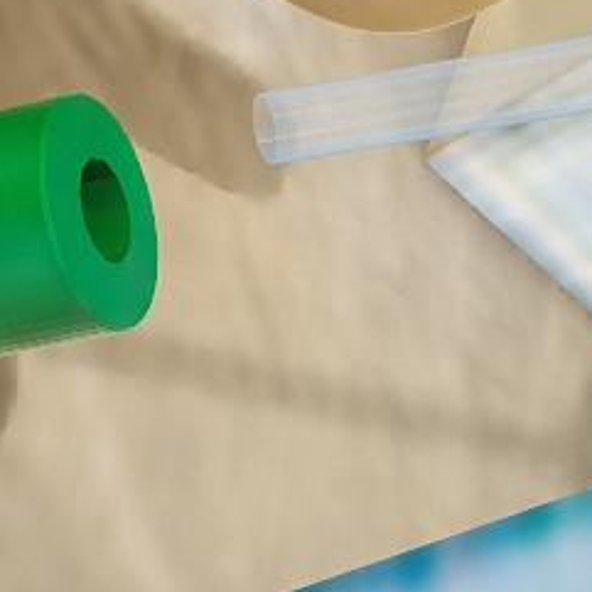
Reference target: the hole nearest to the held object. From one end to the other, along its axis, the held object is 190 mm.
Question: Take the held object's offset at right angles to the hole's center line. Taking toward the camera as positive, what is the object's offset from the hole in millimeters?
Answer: -6 mm
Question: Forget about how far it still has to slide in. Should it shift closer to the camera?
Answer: Yes
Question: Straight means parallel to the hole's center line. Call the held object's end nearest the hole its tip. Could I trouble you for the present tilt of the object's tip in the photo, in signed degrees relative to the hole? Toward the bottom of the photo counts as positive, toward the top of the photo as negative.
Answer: -3°
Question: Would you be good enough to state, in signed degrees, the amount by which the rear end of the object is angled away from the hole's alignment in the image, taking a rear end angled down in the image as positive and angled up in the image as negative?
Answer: +3°
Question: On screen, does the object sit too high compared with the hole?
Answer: Yes
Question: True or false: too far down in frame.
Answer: False
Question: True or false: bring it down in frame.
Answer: True
